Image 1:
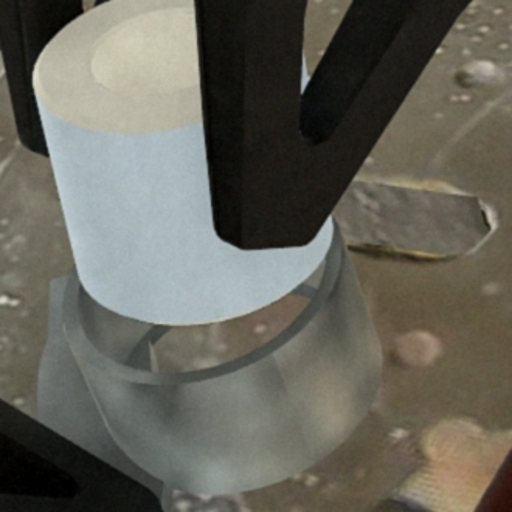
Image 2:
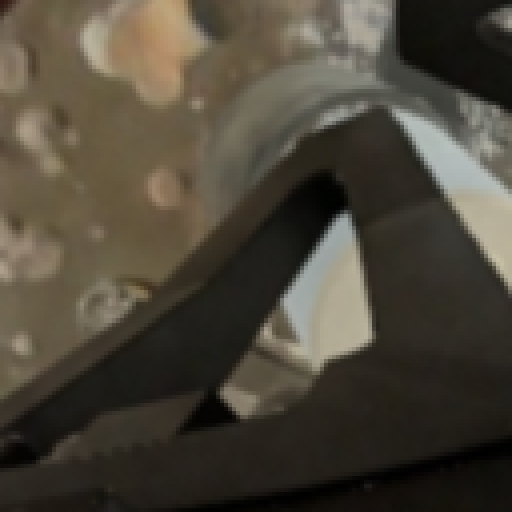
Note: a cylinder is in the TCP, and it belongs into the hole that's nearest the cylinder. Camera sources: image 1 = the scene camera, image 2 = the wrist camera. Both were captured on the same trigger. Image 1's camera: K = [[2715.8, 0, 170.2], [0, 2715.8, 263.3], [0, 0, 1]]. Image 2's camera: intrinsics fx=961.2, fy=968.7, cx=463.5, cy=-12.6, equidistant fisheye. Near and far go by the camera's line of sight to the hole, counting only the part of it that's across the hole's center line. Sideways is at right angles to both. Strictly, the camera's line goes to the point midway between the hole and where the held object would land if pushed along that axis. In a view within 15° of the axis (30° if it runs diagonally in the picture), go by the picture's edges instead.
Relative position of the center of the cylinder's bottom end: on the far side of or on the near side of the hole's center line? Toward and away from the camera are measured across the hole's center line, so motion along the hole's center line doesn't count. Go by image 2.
Near side

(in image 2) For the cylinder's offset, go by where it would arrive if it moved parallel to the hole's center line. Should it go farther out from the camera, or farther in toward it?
Farther out from the camera, 2 mm.

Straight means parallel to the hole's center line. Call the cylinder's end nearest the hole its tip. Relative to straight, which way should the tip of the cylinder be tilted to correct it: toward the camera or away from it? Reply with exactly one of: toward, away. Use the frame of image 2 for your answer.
toward

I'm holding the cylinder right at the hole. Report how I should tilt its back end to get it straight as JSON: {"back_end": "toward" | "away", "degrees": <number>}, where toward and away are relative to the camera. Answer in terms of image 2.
{"back_end": "away", "degrees": 2}

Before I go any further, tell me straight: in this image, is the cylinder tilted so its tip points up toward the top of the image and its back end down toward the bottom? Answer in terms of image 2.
Yes

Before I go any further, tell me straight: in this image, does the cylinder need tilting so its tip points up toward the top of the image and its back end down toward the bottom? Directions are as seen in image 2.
No
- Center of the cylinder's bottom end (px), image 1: (206, 253)
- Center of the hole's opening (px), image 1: (200, 276)
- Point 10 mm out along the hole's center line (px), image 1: (179, 224)
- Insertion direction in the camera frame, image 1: [0.28, 0.69, 0.66]
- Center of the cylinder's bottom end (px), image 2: (364, 213)
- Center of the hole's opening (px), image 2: (362, 210)
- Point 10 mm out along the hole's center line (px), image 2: (391, 230)
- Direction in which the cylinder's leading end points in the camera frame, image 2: [-0.40, -0.22, 0.89]
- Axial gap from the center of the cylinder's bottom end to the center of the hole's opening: 5 mm
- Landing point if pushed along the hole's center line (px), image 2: (351, 204)
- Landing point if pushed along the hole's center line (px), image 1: (215, 277)

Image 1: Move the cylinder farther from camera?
Yes

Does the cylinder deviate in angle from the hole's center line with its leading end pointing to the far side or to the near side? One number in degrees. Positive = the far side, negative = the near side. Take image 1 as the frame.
-6

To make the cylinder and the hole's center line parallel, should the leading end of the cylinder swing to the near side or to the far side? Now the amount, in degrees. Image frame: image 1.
Far side, 6°
